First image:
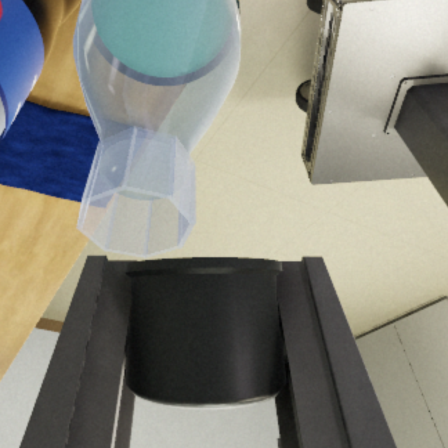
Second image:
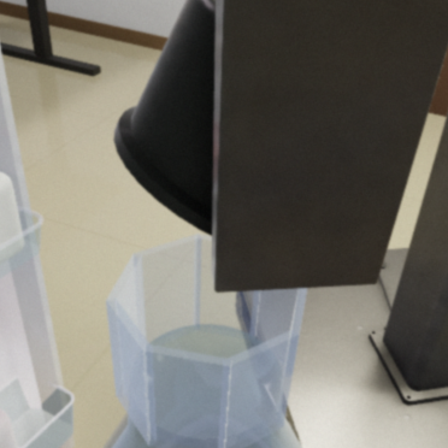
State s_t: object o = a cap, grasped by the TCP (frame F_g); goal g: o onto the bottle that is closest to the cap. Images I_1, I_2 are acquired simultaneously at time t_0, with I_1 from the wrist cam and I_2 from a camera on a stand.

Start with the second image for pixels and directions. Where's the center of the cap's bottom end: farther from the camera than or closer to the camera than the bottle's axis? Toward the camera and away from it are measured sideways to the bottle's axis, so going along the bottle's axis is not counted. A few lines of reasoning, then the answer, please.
The second image: leading end at (222, 181), bottle at (211, 291)
The first image: leading end at (202, 265), bottle at (135, 226)
Let g be the gap along the axis, d the offset away from the second image's camera, and s the offset to the right in the second image
s ≈ 0.9 mm
In the second image it looks 18.6 mm out along the axis: 0.77 g + 0.64 d = 18.6
In the first image it looks 17.6 mm across the axis (right is positive): 1.0 d + 0.08 s = 17.6
Solving: g = 9.6 mm, d = 17.5 mm
So: Farther

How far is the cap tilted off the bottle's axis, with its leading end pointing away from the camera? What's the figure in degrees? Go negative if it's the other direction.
-3
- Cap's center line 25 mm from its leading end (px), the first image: (205, 383)
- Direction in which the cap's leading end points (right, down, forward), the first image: [-0.01, -0.92, 0.38]
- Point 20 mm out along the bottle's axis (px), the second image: (216, 177)
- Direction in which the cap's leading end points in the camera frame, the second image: [-0.51, 0.72, 0.47]
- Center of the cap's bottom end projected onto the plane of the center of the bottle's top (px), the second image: (220, 228)
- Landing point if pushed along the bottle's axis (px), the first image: (201, 232)

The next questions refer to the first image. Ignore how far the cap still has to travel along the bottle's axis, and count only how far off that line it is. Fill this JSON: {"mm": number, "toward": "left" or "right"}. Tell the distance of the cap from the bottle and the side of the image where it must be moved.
{"mm": 17.6, "toward": "left"}

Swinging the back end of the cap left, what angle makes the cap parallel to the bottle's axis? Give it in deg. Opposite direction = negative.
2

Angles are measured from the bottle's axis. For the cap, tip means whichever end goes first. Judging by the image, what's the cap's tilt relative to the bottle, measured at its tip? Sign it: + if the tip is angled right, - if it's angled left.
-2°
